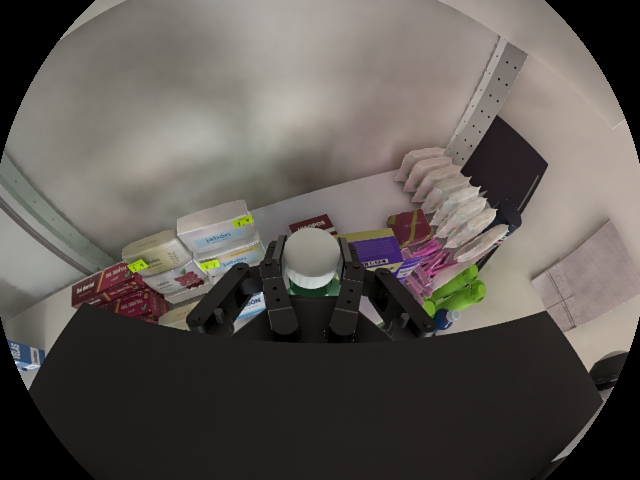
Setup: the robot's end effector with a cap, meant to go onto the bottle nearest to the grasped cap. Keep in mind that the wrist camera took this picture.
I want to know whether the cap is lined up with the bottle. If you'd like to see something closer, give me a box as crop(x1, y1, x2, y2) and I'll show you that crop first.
crop(250, 230, 360, 340)
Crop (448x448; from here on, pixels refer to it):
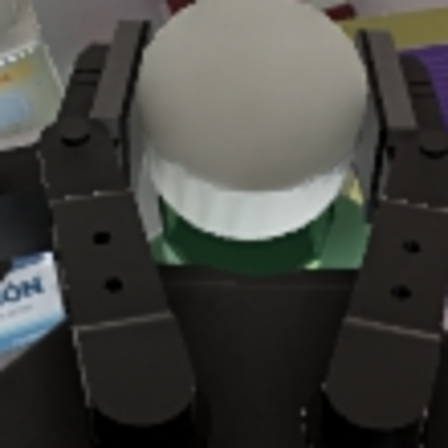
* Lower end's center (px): [247, 145]
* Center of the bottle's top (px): [246, 207]
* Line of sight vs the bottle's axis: 18°
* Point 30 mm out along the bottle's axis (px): [252, 155]
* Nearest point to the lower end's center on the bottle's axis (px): [247, 201]
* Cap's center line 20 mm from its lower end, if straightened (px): [251, 106]
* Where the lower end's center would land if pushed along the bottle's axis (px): [247, 152]
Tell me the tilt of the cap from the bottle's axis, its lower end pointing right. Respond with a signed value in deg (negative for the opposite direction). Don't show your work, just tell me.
0
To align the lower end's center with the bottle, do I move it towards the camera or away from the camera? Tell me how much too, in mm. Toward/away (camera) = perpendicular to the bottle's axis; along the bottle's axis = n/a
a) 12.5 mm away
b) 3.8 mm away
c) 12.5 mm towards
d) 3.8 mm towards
c
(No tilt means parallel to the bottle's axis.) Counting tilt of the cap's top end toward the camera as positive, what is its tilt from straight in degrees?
4°
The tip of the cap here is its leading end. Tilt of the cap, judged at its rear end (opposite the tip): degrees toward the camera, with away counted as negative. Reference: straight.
4°
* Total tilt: 4°
